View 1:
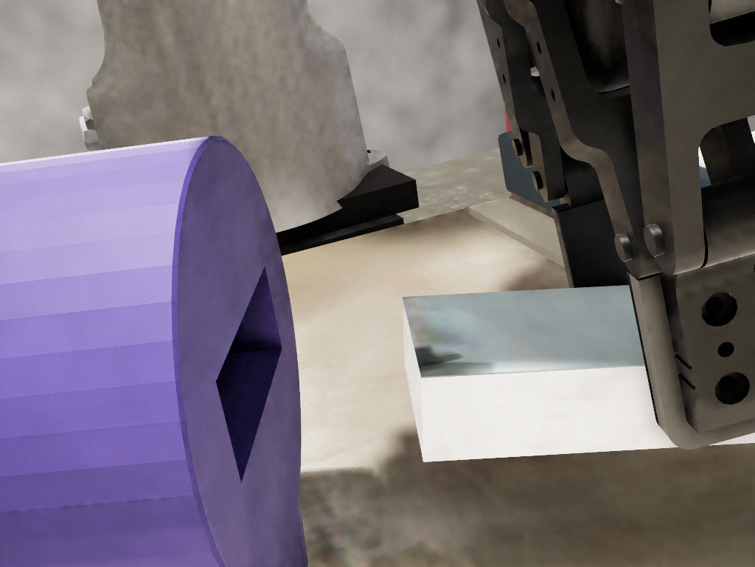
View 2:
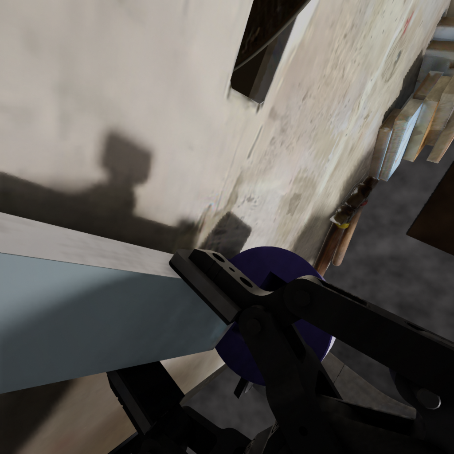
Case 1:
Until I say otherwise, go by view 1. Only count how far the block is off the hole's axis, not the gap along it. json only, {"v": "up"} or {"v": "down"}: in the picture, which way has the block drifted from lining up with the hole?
{"v": "down"}
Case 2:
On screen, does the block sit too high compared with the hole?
No
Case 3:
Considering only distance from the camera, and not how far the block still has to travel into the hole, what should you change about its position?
Move it closer to the camera
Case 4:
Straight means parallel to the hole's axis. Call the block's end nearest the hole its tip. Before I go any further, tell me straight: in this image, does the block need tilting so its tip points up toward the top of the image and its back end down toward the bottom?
No
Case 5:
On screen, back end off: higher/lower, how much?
Lower, 3°
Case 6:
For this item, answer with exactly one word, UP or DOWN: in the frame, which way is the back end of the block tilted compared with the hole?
DOWN
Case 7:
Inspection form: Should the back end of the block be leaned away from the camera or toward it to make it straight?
The back end should be leaned 7° toward the camera.
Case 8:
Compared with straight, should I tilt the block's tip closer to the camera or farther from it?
Farther from the camera.
